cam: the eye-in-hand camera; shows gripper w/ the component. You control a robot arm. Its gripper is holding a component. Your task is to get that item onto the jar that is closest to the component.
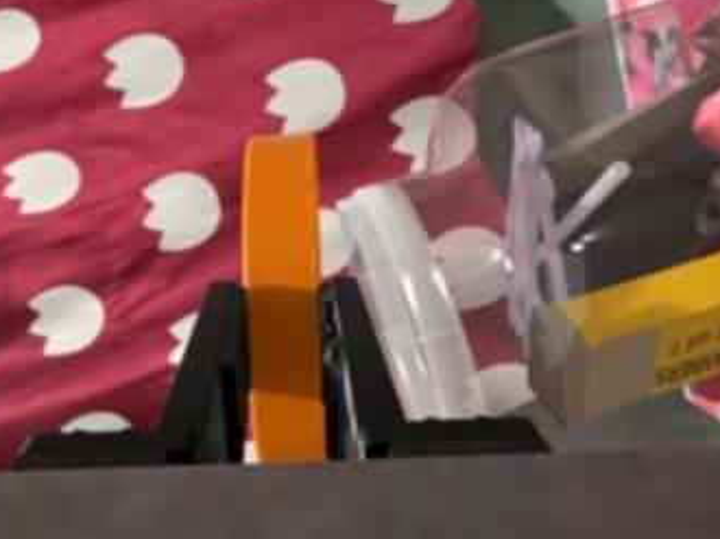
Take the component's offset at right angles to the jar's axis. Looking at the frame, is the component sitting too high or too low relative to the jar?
Too high
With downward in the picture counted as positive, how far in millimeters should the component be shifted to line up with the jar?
+20 mm
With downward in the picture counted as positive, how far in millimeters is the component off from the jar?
-20 mm
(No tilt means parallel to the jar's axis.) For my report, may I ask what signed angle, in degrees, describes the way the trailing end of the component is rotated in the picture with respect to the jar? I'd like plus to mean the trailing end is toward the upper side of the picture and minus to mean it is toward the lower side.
+16°
